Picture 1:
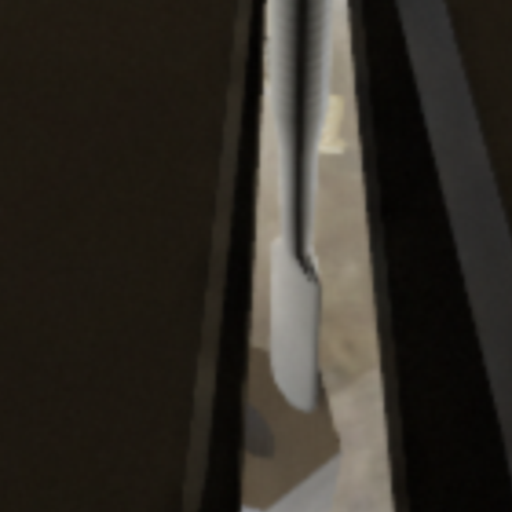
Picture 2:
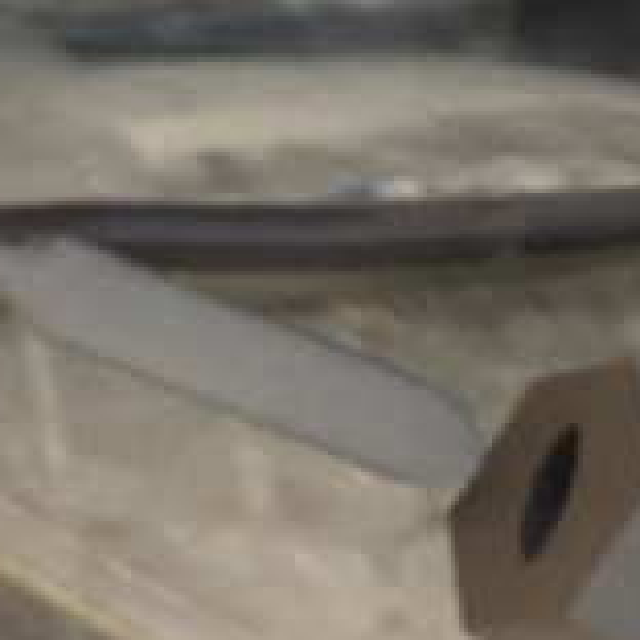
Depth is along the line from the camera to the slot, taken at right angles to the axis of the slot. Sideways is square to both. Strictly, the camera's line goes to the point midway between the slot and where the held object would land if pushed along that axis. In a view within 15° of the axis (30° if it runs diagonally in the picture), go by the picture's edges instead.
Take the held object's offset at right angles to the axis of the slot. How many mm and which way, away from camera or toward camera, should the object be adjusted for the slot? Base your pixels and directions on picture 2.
5 mm toward the camera.

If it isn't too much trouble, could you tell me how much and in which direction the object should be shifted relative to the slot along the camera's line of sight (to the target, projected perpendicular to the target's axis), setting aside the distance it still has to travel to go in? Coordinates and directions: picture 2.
5 mm toward the camera

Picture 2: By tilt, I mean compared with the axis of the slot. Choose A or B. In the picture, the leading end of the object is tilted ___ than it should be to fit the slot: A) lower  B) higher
B

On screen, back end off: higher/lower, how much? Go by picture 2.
Lower, 8°

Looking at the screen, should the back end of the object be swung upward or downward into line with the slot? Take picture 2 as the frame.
upward
